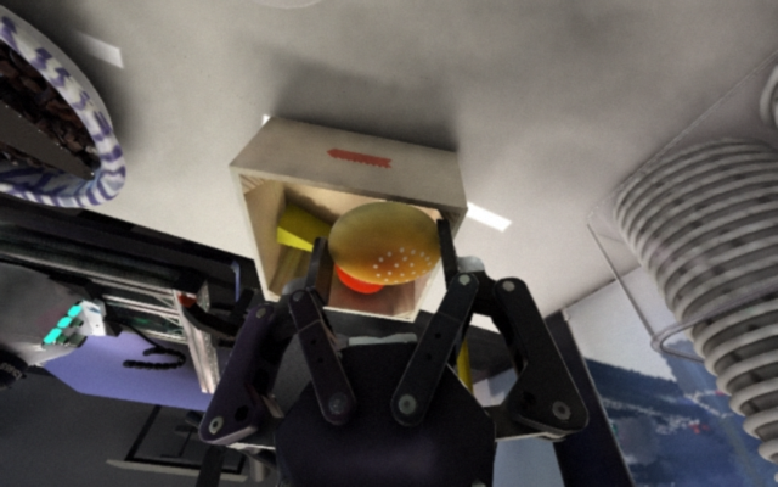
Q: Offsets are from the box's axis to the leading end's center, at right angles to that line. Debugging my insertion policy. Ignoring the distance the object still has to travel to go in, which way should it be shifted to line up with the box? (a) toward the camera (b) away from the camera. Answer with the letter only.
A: b
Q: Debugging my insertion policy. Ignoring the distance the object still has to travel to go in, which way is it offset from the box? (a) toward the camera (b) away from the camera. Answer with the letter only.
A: a
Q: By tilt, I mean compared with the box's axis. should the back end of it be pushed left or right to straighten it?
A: left
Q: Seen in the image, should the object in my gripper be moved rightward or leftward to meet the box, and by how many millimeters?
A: Leftward, 23.6 mm
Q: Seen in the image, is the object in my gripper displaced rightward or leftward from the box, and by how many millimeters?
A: Rightward, 23.6 mm
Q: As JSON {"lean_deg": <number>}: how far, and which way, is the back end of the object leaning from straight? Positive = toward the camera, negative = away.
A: {"lean_deg": -2}
